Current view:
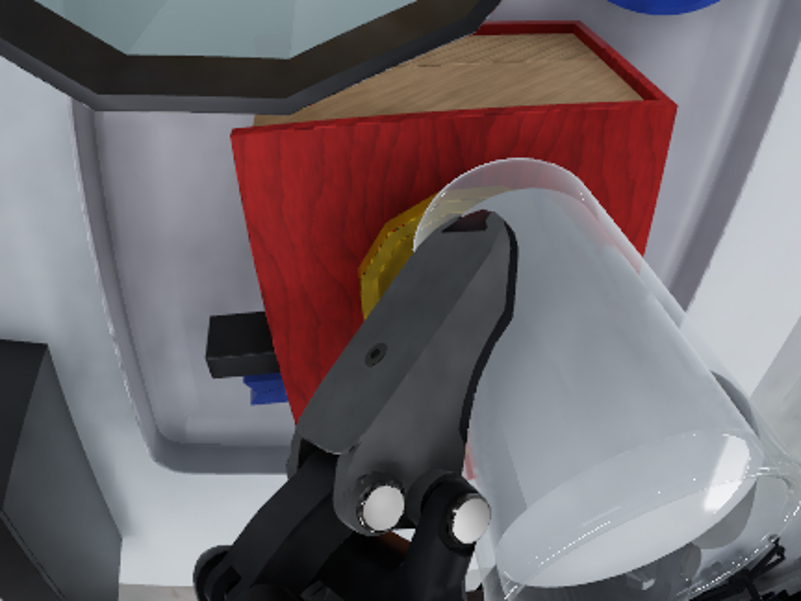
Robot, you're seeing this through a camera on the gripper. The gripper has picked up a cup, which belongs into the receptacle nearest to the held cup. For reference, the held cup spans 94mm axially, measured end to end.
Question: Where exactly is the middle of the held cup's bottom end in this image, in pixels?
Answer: (505, 237)

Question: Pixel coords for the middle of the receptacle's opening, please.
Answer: (471, 290)

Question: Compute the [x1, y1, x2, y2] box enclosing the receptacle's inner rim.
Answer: [375, 209, 562, 356]

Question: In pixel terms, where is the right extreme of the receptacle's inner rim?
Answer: (561, 254)

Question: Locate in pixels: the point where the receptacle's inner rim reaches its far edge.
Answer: (496, 347)

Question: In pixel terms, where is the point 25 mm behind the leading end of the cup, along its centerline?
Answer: (534, 300)

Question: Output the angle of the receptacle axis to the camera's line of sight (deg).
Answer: 44

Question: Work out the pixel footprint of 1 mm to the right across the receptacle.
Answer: 3.5

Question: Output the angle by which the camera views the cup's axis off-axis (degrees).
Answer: 39

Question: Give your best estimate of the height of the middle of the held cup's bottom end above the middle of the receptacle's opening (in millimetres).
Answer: 6

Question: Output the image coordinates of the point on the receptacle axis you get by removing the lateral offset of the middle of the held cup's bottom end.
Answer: (476, 303)

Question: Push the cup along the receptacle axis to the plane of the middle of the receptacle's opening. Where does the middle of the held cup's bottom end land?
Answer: (499, 224)

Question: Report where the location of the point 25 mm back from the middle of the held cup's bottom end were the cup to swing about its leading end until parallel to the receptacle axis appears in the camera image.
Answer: (534, 302)

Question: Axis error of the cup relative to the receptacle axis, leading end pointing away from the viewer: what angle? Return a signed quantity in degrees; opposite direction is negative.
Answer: 1

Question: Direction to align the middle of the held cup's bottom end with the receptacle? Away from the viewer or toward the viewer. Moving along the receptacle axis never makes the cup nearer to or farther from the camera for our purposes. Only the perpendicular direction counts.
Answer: Away

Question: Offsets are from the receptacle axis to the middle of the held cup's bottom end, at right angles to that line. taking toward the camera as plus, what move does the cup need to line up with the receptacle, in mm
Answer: -19 mm
